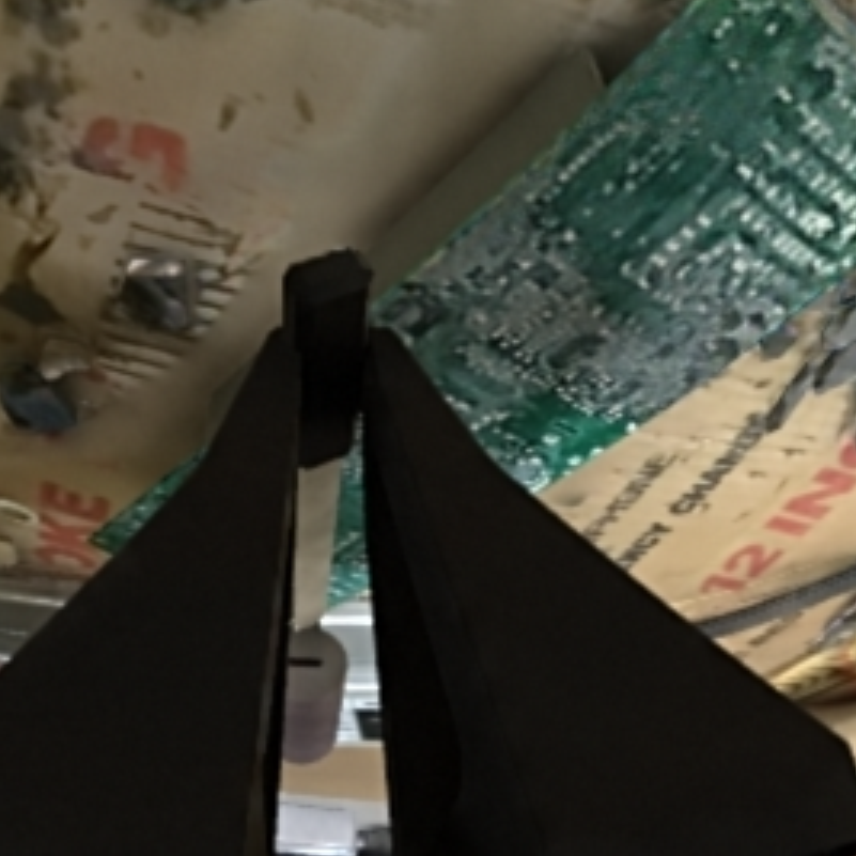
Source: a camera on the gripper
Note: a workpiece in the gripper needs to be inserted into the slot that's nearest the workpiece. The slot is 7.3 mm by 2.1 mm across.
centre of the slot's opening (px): (303, 662)
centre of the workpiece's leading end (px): (308, 625)
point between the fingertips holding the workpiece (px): (330, 361)
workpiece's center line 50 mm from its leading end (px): (314, 524)
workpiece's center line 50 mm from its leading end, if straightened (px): (314, 500)
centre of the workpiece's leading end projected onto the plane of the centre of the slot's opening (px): (308, 631)

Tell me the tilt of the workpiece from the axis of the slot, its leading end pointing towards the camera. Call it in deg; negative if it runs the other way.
-5

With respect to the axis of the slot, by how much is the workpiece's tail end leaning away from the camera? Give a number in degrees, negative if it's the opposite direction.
-5

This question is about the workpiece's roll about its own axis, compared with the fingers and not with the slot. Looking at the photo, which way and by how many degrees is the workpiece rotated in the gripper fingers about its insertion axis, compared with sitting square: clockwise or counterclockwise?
counterclockwise, 24°

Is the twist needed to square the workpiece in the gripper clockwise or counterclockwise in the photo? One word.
clockwise

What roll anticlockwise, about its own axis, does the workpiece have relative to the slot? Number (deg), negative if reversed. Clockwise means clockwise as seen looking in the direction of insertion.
28

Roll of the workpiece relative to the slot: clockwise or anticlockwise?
anticlockwise

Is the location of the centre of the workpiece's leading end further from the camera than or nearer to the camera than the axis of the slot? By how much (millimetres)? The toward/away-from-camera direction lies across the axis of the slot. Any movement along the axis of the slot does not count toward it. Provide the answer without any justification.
further, 7.3 mm
